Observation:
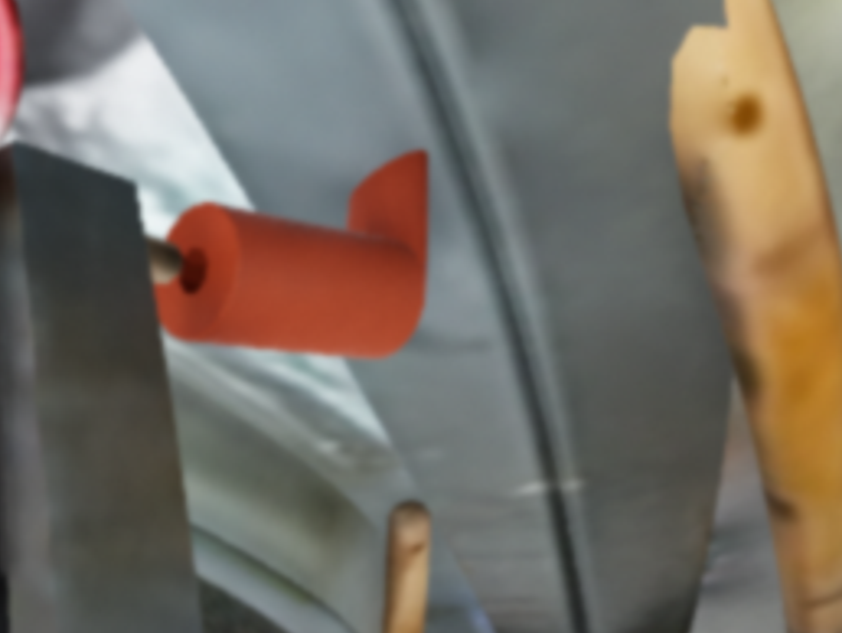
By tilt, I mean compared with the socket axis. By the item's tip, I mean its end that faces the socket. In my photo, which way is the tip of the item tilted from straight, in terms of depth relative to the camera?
Away from the camera

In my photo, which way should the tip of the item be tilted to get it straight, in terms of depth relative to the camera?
Toward the camera

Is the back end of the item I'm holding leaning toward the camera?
Yes.

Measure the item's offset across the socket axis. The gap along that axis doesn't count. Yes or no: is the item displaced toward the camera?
No

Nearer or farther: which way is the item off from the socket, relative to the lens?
Farther

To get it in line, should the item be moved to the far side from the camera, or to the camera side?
To the camera side, 3 mm.
